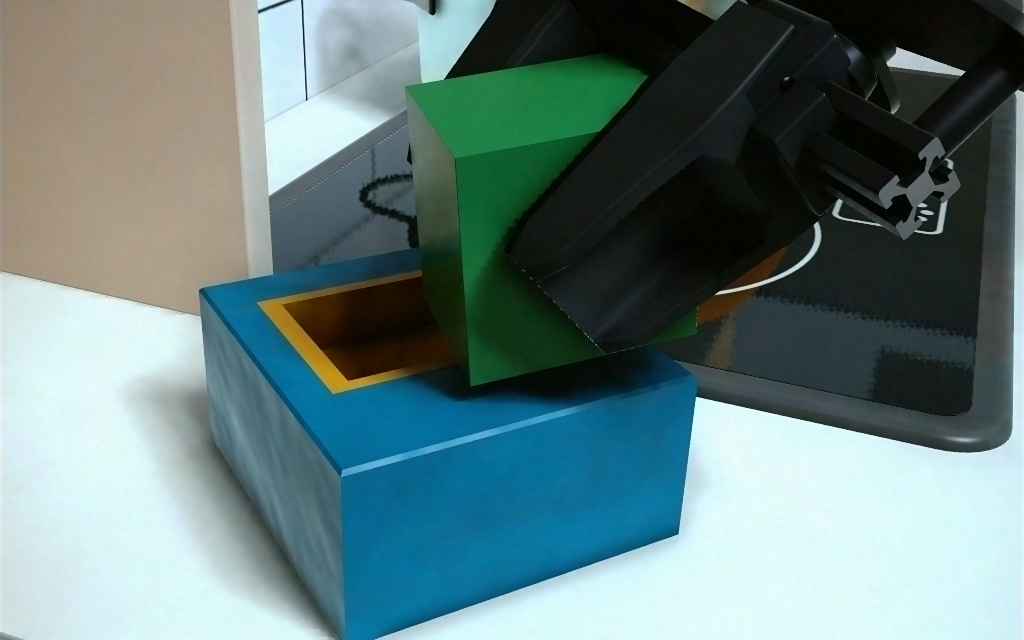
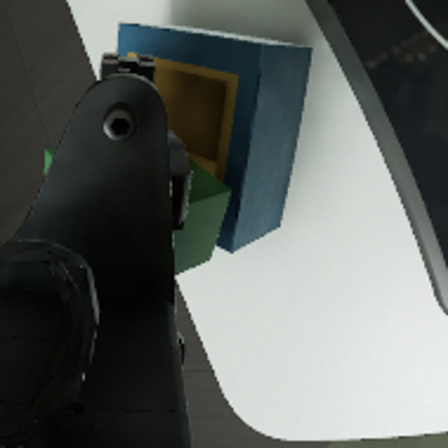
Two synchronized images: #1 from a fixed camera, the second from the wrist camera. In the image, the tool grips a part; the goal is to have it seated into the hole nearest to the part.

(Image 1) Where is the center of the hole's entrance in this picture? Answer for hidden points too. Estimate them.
x=423, y=316
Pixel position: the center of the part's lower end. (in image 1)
x=556, y=316
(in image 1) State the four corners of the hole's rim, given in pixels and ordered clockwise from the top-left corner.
x=281, y=304, x=485, y=263, x=567, y=328, x=347, y=381
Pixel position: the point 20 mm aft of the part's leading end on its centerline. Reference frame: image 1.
x=554, y=206
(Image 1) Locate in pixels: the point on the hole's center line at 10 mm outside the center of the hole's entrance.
x=423, y=263
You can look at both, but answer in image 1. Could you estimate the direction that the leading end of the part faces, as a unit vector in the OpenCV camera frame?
[0.04, 0.83, 0.56]
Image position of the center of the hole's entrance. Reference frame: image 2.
x=172, y=114
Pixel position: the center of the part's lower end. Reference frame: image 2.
x=180, y=193
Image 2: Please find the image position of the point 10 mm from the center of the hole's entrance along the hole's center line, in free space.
x=150, y=117
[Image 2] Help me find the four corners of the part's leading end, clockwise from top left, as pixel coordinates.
x=152, y=129, x=232, y=190, x=210, y=260, x=140, y=195
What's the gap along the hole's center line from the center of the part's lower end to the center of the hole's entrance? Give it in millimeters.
7.0 mm
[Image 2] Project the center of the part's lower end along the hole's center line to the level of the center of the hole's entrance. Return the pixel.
x=195, y=188
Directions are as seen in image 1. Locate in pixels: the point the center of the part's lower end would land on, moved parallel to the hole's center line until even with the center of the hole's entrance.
x=553, y=354
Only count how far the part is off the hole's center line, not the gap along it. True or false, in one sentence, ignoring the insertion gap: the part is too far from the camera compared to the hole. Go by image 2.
False, it is not too far from the camera.
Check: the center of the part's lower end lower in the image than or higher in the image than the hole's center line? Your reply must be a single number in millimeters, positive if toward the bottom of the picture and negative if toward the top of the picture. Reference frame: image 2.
24.9
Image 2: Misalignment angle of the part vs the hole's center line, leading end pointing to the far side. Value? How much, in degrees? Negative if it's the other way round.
-8
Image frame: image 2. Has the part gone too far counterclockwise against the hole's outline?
No
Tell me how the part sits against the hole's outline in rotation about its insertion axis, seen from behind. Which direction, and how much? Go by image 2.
Clockwise, 11 degrees
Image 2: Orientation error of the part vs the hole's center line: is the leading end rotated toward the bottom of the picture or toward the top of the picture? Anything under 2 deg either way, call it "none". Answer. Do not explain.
none
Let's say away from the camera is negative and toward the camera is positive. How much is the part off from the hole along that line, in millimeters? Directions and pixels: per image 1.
+11.8 mm
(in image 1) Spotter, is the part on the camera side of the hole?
Yes
